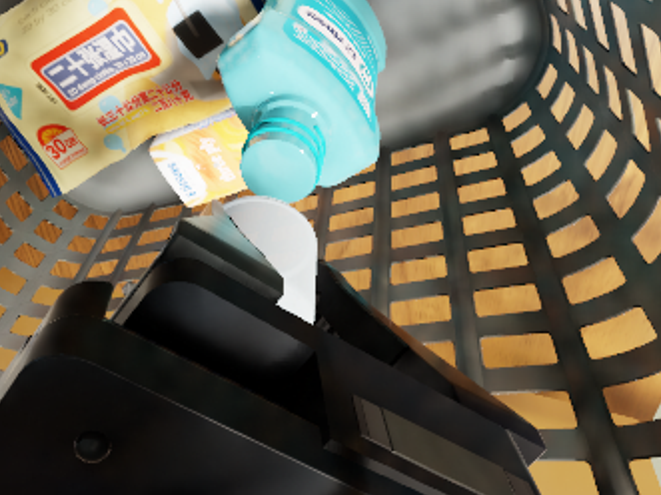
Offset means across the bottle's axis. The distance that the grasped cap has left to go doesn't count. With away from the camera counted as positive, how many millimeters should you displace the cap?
-5.6 mm
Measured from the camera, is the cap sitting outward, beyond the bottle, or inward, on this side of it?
Outward
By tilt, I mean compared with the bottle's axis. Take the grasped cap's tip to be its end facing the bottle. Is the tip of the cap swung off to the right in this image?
No.
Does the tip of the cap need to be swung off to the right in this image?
Yes.
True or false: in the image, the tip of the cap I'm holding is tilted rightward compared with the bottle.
False
